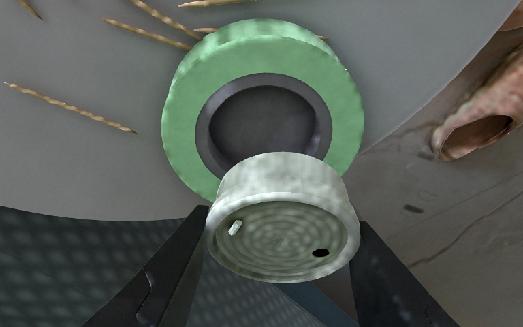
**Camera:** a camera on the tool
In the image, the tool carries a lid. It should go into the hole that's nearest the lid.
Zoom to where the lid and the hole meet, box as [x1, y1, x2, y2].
[180, 30, 420, 270]
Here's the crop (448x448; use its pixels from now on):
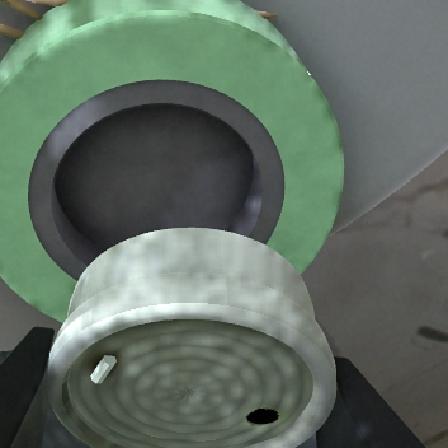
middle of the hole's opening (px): (157, 202)
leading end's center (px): (189, 316)
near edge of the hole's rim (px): (141, 104)
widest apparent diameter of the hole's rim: 212 px
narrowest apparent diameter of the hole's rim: 181 px
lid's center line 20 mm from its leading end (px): (189, 403)
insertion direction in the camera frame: [-0.07, -0.58, 0.81]
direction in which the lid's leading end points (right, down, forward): [0.04, -0.69, 0.72]
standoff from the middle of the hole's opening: 41.8 mm
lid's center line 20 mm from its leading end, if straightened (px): (203, 392)
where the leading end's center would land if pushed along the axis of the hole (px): (170, 204)

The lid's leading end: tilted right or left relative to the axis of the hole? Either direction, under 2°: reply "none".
right

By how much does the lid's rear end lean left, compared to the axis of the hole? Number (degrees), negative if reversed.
7

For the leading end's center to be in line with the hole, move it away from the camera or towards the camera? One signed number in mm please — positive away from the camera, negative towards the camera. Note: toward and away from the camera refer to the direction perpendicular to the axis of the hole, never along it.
-1.0

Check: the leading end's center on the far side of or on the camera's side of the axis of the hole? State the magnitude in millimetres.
far side, 1.0 mm

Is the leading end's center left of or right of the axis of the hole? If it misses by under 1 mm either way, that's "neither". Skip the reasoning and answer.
right

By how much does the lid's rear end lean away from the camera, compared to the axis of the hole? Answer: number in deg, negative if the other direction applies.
7

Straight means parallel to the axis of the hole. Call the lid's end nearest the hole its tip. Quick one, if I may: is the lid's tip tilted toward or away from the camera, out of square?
Toward
